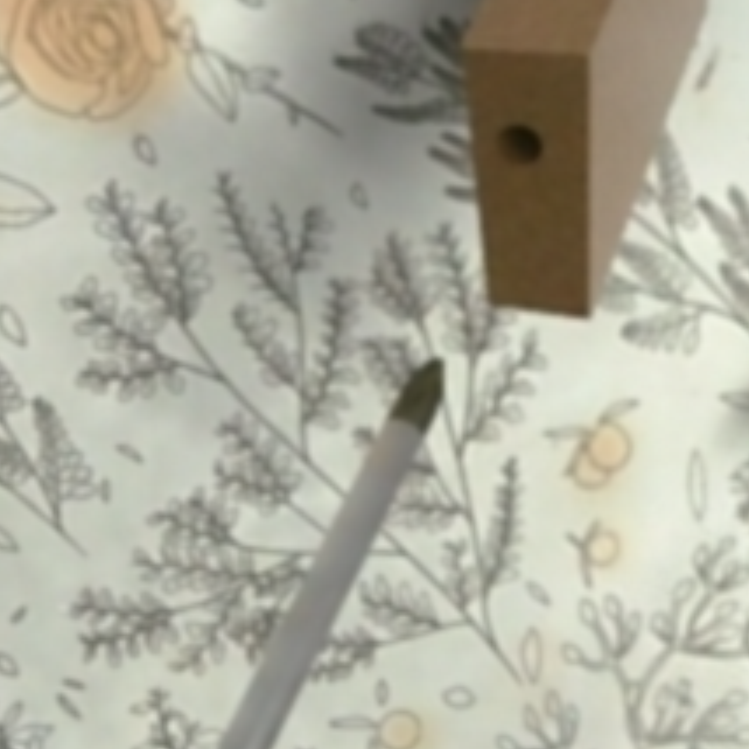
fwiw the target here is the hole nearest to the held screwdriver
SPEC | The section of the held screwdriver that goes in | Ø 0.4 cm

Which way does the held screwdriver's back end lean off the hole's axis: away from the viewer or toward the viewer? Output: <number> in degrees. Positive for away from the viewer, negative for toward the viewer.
3
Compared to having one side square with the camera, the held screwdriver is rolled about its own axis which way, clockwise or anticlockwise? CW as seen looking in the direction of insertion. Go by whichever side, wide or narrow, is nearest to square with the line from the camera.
Anticlockwise
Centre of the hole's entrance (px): (519, 145)
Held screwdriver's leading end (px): (439, 359)
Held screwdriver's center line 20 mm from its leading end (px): (352, 533)
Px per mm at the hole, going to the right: 9.6
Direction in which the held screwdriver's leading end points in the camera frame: [0.43, -0.83, 0.37]
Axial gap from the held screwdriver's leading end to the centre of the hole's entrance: 29.2 mm
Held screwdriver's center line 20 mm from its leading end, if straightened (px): (363, 532)
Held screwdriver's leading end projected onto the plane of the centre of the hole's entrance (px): (532, 151)
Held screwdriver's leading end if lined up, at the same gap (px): (425, 352)
